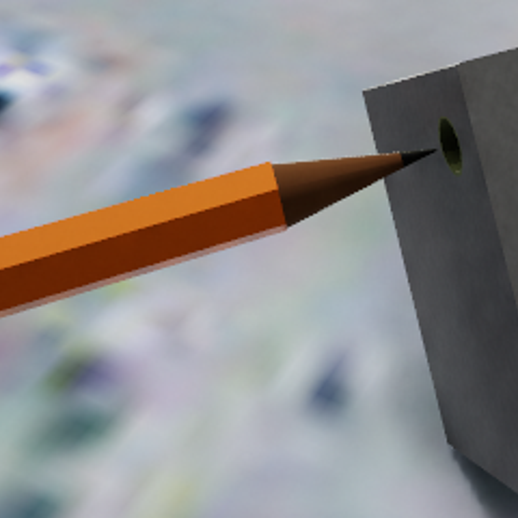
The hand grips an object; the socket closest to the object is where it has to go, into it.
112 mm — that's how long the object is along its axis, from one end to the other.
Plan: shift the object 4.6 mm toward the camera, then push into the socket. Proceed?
No. Swing the object's back end 7° toward the camera, pivoting on its leading end. Then make that move, and slide it straight in.
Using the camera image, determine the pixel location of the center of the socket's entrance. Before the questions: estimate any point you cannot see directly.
(450, 145)
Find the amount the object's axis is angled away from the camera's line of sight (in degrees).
80
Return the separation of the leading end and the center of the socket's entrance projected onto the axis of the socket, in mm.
0.1
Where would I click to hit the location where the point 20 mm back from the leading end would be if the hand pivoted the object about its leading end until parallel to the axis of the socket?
(250, 205)
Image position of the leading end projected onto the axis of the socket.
(448, 146)
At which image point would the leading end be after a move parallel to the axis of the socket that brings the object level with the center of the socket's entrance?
(437, 149)
